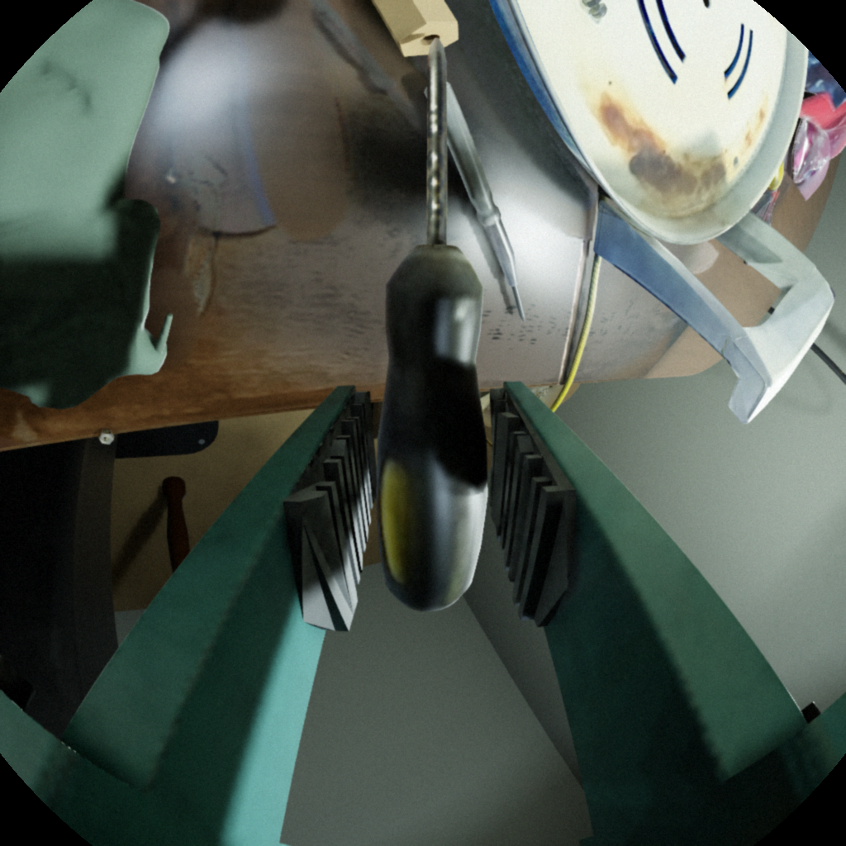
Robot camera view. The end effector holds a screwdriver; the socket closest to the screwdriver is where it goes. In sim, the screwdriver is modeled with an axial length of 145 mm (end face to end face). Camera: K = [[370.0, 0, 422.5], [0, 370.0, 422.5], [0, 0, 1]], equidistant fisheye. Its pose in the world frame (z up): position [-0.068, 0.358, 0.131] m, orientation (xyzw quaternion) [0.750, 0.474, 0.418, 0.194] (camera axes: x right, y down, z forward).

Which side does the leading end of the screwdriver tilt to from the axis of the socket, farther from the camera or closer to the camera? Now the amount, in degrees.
12° farther
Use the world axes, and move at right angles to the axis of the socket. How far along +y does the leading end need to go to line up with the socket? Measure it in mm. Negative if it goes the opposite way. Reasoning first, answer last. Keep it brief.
Move right ≈ -1.5 mm, along [-0.25, 0.84, 0.48]
Move farther from the camera ≈ 3.6 mm, along [0.45, 0.54, -0.71]
y: -1.5 × 0.84 + 3.6 × 0.54 = 0.7 mm
Answer: 0.7
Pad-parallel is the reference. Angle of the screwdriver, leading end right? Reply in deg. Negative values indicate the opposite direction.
3
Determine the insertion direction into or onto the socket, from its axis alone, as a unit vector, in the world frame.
[-0.86, 0.04, -0.51]
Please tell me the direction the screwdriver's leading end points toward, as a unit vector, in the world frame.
[-0.79, 0.43, -0.44]
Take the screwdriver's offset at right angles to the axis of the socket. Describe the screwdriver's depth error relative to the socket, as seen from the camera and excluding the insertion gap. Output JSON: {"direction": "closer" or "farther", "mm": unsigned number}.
{"direction": "closer", "mm": 3.6}
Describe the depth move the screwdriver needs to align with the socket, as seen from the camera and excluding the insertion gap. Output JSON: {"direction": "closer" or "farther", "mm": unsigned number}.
{"direction": "farther", "mm": 3.6}
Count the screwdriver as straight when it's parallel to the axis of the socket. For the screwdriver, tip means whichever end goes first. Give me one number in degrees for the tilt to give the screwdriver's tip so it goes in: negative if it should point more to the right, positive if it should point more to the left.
+20°
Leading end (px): (436, 39)
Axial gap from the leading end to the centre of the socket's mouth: 2.6 mm
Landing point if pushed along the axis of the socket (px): (432, 31)
